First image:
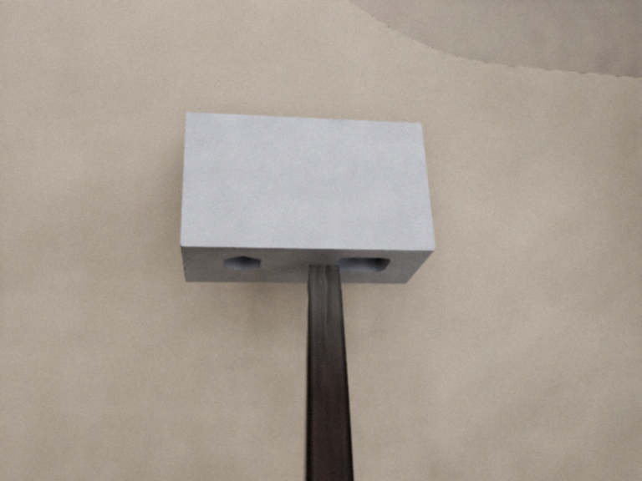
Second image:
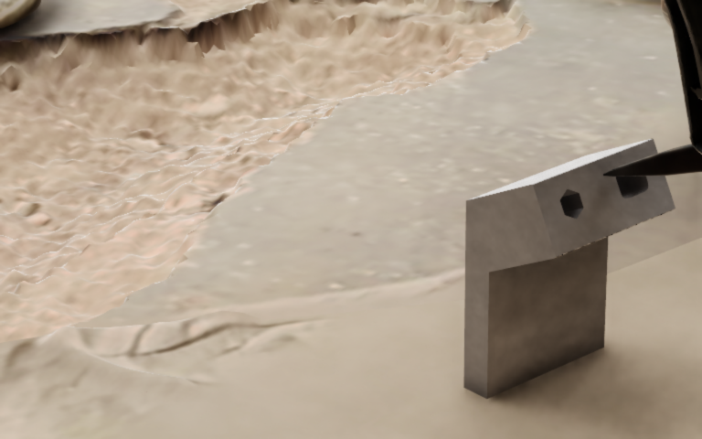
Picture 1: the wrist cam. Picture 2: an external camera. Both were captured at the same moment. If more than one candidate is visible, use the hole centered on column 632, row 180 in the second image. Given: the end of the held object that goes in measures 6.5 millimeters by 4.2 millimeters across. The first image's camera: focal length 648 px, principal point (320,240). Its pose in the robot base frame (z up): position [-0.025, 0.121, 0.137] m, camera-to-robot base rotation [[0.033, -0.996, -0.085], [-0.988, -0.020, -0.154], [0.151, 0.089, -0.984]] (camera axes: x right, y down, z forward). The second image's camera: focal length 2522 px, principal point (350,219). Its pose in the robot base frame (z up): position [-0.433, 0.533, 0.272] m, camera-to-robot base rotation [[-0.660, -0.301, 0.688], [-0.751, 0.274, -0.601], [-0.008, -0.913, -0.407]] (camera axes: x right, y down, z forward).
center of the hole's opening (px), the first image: (361,265)
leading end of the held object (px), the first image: (323,265)
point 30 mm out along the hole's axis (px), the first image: (372,433)
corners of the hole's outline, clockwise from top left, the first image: (337,257), (392,258), (382,272), (330,271)
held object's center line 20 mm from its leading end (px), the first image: (326,380)
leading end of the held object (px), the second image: (610,172)
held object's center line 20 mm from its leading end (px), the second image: (665,162)
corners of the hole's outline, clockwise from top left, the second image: (613,171), (640,160), (650,189), (623,200)
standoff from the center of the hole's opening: 1.6 mm
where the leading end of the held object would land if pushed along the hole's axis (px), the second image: (606,173)
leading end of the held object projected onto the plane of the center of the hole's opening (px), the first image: (323,256)
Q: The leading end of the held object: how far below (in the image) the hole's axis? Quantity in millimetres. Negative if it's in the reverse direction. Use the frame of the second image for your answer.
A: -3.3
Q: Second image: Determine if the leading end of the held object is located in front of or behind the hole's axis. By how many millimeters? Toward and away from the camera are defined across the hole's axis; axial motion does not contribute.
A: in front, 8.0 mm
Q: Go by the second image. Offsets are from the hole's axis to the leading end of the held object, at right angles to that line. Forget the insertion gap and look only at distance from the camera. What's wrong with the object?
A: Too close to the camera.
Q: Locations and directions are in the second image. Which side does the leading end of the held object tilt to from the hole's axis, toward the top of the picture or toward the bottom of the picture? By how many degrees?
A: up, 3°
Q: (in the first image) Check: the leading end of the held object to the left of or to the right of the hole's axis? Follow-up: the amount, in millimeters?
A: left, 6.7 mm
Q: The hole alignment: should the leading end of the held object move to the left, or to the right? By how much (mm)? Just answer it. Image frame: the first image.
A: right, 6.7 mm
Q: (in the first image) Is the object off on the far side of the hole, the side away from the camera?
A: No
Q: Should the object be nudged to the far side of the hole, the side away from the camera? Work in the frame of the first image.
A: Yes
